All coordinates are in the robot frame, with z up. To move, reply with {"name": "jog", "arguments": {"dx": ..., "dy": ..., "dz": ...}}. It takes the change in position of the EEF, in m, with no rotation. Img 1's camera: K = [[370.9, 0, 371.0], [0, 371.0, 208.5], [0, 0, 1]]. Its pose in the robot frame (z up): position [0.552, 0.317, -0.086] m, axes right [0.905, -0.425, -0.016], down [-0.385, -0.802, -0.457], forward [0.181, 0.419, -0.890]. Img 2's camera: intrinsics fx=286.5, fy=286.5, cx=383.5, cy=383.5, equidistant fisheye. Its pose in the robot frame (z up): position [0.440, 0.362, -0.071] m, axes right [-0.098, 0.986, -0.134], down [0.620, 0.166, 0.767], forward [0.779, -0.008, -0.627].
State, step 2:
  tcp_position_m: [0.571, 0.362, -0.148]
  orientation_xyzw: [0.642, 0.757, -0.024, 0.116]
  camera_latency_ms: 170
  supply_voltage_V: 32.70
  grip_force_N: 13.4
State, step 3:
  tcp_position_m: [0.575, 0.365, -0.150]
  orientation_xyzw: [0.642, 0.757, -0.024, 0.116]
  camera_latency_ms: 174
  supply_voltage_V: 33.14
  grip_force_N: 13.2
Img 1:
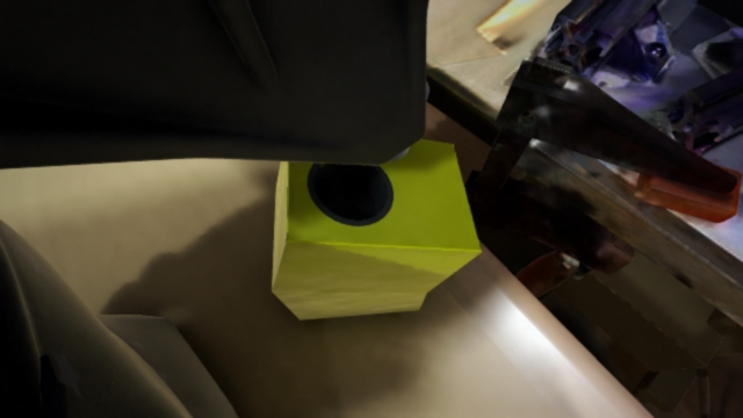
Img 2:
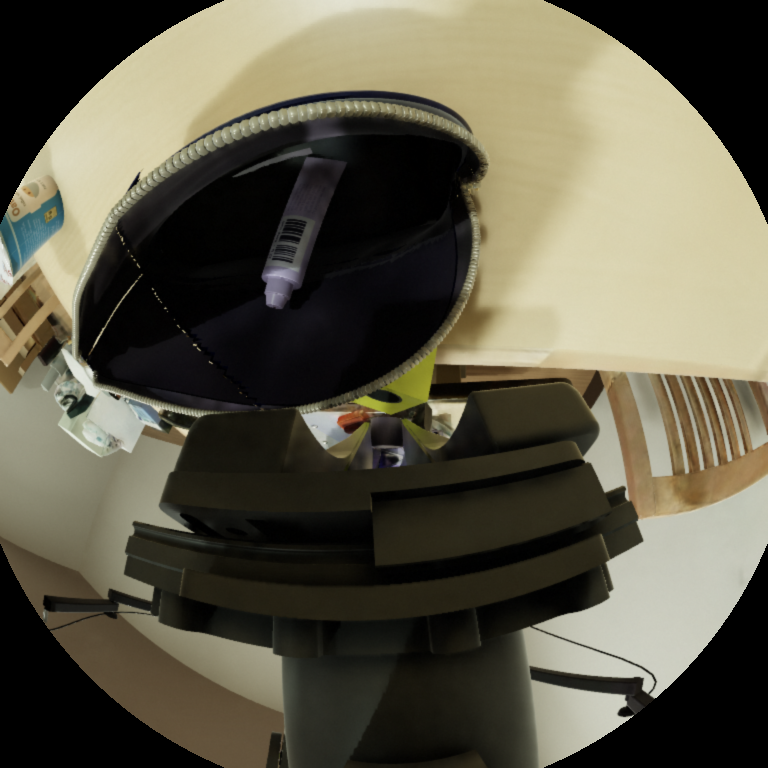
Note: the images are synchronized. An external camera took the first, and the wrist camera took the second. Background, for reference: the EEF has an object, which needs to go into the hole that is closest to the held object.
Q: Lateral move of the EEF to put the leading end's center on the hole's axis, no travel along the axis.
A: {"name": "jog", "arguments": {"dx": -0.004, "dy": -0.005, "dz": 0.001}}

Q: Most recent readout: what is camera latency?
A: 174 ms
